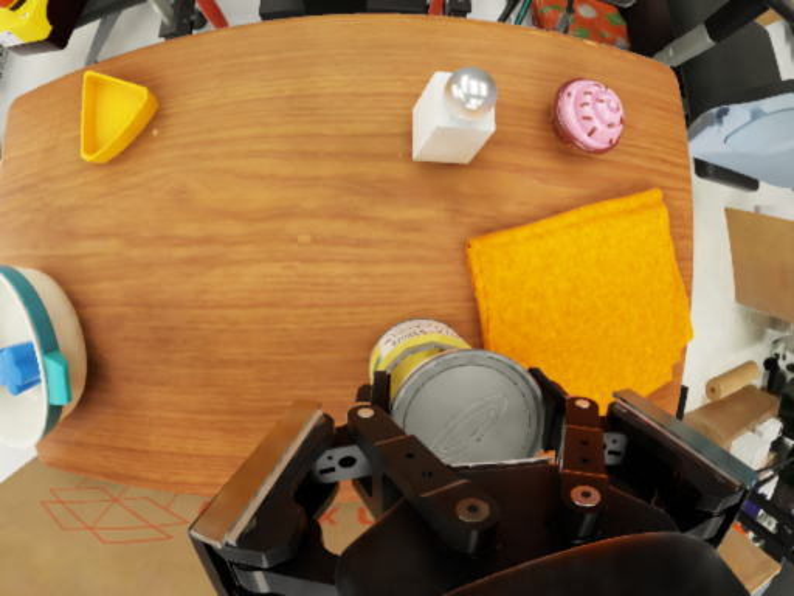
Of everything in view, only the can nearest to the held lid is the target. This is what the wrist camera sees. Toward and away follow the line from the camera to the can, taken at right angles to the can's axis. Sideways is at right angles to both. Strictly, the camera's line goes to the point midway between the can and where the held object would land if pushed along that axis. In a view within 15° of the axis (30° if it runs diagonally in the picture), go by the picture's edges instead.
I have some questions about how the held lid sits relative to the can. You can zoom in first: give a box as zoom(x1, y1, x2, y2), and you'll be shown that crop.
zoom(330, 270, 560, 500)
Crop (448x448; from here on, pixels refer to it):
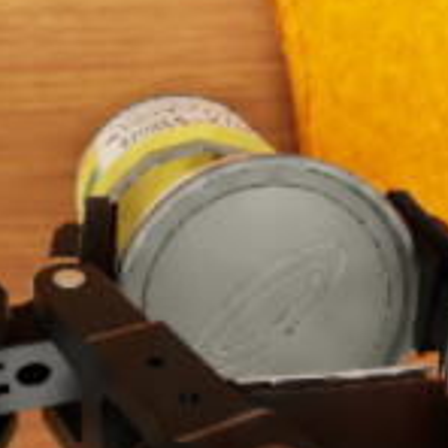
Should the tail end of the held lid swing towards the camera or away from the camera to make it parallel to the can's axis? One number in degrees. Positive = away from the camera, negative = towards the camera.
12
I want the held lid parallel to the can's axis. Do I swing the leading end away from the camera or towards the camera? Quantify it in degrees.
towards, 12°
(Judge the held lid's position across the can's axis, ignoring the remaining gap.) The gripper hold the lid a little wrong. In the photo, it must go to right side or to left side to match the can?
Left side
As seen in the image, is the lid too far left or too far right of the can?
Too far right
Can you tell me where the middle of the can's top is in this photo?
(202, 250)
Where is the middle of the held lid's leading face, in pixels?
(260, 296)
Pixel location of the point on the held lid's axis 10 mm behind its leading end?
(269, 309)
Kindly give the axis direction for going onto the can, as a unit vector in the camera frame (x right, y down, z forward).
[-0.08, -0.13, 0.99]
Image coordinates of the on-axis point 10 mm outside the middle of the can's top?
(209, 265)
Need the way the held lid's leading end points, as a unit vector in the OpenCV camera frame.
[-0.01, 0.05, 1.00]
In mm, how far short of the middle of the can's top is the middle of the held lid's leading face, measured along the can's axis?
35 mm
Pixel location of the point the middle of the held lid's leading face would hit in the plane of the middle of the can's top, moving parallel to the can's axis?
(227, 237)
